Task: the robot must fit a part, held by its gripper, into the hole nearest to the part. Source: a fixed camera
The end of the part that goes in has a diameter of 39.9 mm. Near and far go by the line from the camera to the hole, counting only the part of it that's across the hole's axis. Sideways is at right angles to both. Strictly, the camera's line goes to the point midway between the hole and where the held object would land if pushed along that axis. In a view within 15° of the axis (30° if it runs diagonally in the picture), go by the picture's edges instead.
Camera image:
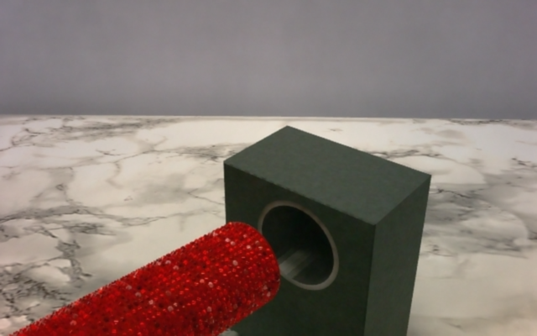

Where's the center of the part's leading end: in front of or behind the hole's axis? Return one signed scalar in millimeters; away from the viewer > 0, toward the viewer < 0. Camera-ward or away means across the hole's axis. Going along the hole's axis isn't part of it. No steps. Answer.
2.7

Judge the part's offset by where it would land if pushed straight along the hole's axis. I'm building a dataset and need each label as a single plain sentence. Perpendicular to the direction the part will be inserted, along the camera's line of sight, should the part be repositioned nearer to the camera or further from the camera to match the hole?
It should be repositioned nearer to the camera.

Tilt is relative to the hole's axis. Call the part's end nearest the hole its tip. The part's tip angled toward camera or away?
toward

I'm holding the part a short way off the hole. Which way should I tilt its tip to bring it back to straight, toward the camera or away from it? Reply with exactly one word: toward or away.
away

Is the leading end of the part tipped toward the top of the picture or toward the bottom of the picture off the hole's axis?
down

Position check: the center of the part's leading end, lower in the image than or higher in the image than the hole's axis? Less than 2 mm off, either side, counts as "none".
higher

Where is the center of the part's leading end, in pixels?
(252, 259)

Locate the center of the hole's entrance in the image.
(296, 245)

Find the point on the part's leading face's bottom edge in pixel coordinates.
(274, 295)

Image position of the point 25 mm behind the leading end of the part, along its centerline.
(209, 284)

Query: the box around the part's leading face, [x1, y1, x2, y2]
[224, 221, 281, 297]

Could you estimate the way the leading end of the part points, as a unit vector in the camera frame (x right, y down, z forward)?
[0.71, -0.33, 0.62]

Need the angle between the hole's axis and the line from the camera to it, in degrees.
49

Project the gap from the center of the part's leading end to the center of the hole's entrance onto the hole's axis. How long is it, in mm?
23.6 mm

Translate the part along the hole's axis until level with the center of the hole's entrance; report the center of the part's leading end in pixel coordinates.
(283, 235)
